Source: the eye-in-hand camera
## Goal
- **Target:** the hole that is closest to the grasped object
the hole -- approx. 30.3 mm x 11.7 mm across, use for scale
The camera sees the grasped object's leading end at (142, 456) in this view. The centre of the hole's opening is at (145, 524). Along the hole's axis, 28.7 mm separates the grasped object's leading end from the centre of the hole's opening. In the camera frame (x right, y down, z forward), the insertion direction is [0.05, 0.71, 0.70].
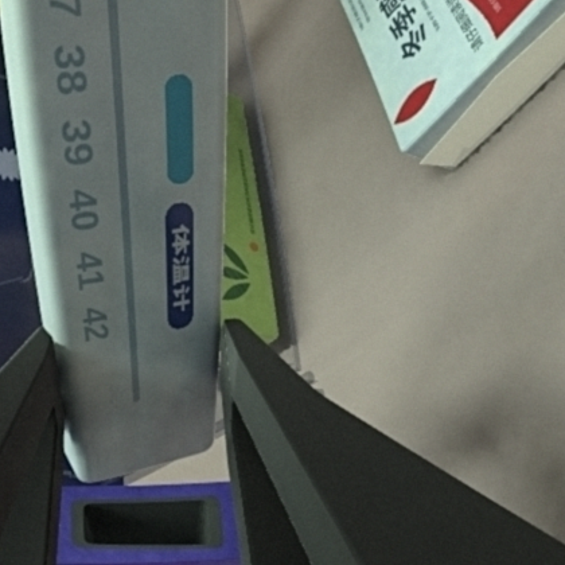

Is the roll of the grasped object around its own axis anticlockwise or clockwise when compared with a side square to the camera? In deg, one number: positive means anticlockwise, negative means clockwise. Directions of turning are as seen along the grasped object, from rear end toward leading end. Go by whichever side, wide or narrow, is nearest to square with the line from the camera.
19
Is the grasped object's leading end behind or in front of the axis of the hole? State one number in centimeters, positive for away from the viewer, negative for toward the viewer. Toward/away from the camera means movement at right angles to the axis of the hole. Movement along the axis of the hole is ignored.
0.47
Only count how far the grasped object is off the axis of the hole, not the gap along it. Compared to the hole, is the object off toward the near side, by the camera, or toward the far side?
Toward the far side, 4.7 mm.
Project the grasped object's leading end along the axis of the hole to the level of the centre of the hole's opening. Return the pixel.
(146, 506)
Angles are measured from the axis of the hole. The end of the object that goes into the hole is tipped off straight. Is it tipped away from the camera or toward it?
toward
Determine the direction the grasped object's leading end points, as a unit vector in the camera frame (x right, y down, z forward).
[0.05, 0.87, 0.50]
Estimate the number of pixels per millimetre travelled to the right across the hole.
4.2
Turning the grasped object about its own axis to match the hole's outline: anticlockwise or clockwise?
Clockwise
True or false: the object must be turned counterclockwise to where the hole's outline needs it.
False
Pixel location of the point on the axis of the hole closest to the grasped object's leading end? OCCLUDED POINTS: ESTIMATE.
(141, 476)
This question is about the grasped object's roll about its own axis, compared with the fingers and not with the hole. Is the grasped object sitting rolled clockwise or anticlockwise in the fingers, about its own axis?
Anticlockwise
